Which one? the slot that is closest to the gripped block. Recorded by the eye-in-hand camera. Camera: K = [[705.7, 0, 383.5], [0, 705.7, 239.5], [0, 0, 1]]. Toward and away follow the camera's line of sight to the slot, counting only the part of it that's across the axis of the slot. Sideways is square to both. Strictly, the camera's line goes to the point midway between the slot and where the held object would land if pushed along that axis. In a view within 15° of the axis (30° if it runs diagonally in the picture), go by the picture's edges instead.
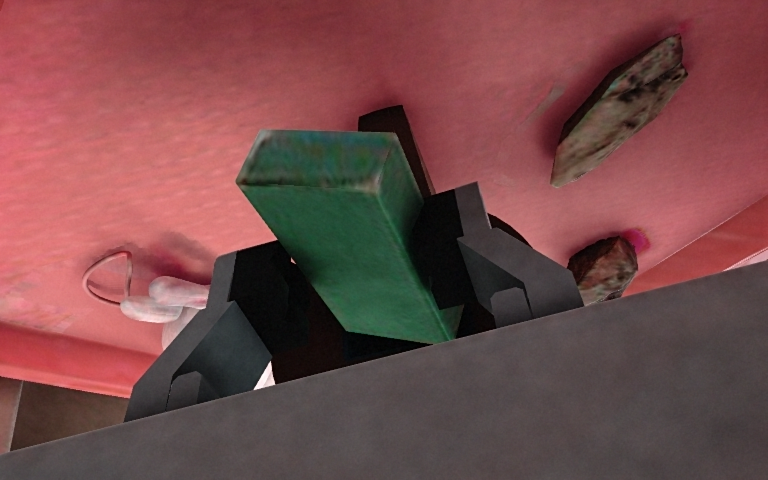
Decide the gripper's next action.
Roll the gripped block 22.5° anticlockwise, as seen from its back end. Then push it straight in.
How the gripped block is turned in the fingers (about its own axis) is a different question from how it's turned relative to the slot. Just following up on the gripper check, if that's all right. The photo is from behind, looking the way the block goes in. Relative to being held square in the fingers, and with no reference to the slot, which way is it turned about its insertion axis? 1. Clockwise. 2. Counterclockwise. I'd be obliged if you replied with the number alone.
1
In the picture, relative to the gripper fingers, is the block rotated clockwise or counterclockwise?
It's rotated clockwise.
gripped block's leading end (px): (404,316)
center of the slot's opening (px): (404,318)
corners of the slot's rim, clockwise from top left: (345,305), (460,278), (469,331), (348,358)
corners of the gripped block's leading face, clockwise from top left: (360,286), (466,299), (453,348), (345,332)
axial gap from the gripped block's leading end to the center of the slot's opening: 1 mm
